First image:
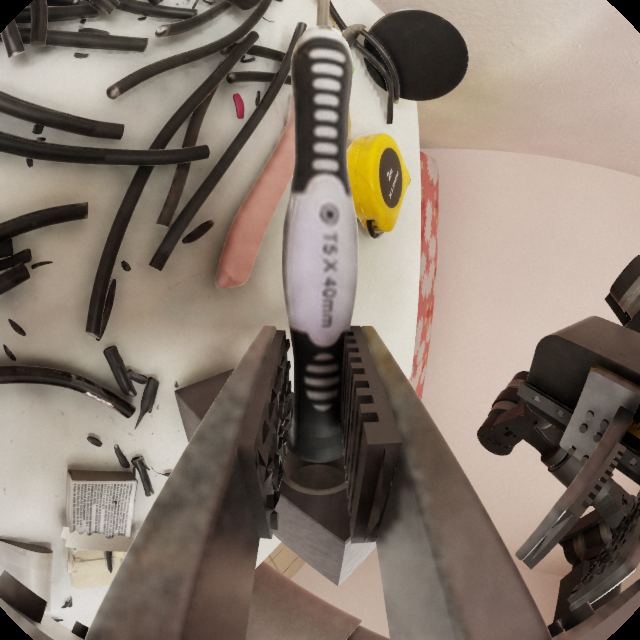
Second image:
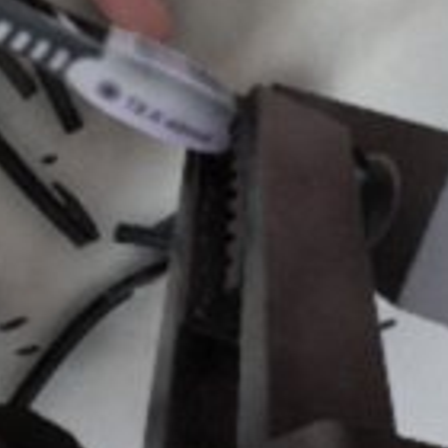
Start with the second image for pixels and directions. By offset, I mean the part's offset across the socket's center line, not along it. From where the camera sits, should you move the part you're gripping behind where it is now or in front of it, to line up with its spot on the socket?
In front
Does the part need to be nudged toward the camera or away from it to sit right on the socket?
Toward it
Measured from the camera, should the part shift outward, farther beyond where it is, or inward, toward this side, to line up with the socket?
Inward
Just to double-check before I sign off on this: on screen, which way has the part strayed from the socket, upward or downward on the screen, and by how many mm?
Upward, 1.8 mm
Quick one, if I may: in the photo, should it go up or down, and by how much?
Down, 1.8 mm
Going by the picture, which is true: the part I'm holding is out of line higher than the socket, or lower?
higher
